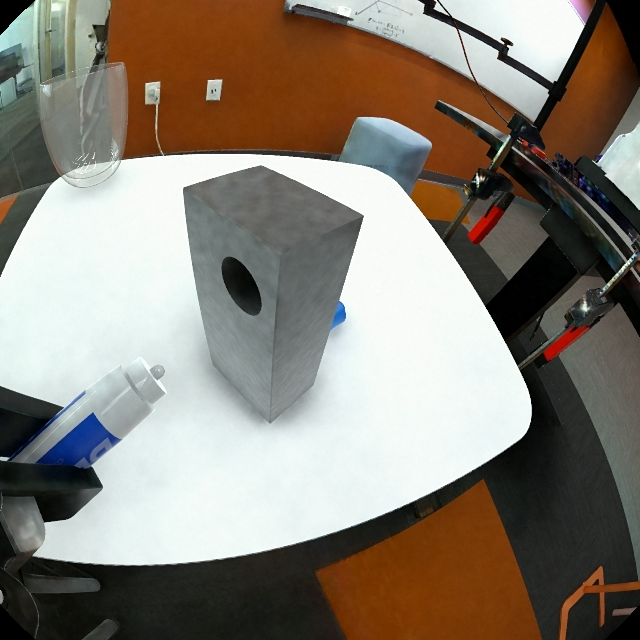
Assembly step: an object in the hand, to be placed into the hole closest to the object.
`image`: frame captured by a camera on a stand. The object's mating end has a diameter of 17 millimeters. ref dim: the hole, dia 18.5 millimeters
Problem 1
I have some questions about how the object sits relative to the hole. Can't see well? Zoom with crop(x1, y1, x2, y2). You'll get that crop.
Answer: crop(0, 180, 390, 570)
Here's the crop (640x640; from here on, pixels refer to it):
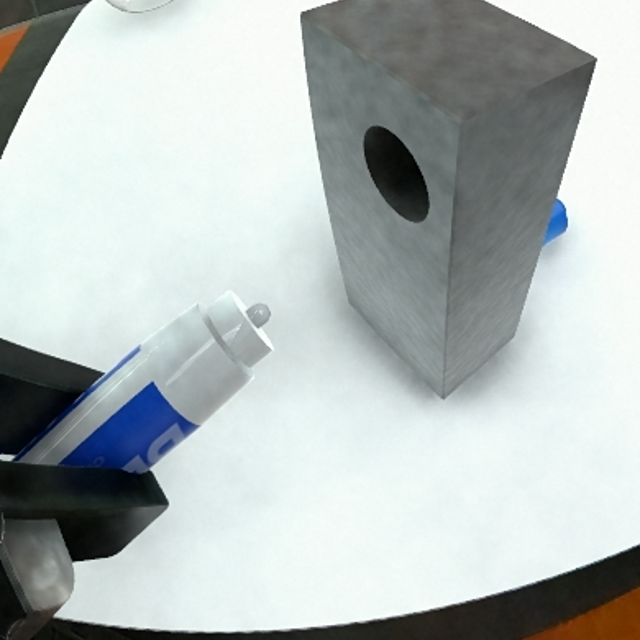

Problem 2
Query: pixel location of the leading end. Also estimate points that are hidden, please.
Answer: [268, 307]

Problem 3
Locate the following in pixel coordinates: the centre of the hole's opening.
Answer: [394, 175]

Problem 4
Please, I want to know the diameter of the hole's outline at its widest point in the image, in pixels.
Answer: 107 px

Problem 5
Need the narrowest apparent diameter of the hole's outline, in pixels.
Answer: 47 px

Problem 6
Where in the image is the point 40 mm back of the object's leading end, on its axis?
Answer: [106, 440]

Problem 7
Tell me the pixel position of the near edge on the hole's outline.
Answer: [415, 160]

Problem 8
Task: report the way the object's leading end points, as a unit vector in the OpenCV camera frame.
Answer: [0.70, -0.56, 0.45]

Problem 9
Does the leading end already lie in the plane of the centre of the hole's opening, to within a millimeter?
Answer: No

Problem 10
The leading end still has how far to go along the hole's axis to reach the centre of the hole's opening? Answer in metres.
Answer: 0.0289 m

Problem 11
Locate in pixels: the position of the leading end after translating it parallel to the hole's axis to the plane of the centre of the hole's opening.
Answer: [397, 222]

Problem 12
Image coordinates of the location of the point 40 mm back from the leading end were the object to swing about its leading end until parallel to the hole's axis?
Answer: [89, 437]

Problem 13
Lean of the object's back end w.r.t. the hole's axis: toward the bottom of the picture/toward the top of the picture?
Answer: Down

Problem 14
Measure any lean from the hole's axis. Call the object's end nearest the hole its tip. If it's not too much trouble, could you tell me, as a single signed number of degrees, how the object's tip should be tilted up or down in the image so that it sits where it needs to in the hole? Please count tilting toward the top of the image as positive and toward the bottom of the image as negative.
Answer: -3.3°

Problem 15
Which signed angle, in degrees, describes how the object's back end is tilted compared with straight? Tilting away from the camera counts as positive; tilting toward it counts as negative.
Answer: +8.0°

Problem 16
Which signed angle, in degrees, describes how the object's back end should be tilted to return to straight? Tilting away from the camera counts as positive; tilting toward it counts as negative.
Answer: -8.0°

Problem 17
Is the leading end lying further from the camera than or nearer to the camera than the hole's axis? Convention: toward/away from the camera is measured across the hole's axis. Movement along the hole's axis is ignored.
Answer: Further
